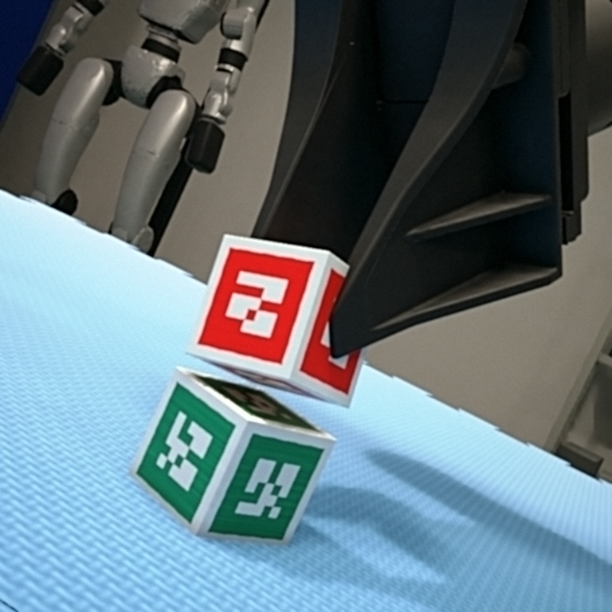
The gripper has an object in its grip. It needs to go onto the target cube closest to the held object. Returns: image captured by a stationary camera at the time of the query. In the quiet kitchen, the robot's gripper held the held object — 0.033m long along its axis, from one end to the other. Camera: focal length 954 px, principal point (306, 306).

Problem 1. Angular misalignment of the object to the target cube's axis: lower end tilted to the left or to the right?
Right
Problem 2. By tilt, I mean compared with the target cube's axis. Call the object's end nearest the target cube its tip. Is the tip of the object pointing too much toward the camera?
Yes
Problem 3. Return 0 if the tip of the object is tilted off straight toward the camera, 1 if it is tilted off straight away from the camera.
0
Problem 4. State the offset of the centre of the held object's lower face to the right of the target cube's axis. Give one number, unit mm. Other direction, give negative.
0
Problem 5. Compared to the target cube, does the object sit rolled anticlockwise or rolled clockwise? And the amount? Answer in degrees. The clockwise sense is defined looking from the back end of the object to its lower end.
Anticlockwise, 11°
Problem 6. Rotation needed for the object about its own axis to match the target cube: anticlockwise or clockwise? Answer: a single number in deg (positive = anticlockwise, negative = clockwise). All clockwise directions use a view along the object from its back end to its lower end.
-11
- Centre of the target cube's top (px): (256, 402)
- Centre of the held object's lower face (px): (268, 381)
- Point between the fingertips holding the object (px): (281, 326)
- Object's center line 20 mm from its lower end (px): (291, 309)
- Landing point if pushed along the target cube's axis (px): (258, 403)
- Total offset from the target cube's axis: 1 mm
